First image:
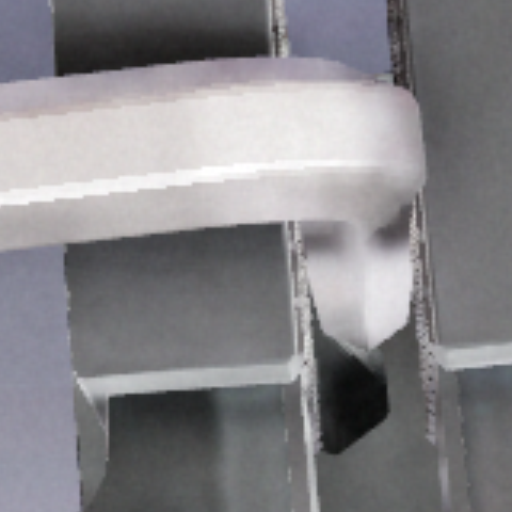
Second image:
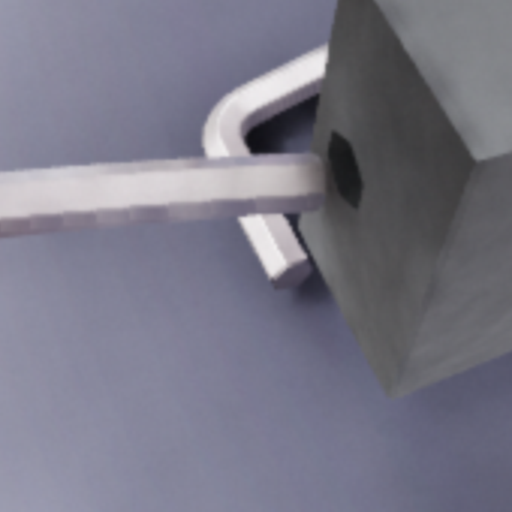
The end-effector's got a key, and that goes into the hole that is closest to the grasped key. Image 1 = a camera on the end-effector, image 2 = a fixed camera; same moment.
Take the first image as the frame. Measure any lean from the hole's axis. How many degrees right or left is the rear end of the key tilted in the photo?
11.4° right.

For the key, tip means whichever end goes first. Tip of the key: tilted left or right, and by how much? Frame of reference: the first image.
Left by 11.4°

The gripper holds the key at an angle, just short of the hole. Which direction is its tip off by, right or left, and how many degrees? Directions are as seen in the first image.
Left, 11.4 degrees

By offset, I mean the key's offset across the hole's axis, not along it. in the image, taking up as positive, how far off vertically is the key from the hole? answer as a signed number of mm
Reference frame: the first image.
+5 mm

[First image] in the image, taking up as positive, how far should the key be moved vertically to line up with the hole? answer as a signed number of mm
-5 mm

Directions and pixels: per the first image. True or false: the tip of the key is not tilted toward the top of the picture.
False

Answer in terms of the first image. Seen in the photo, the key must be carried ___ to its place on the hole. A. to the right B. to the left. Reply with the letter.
B
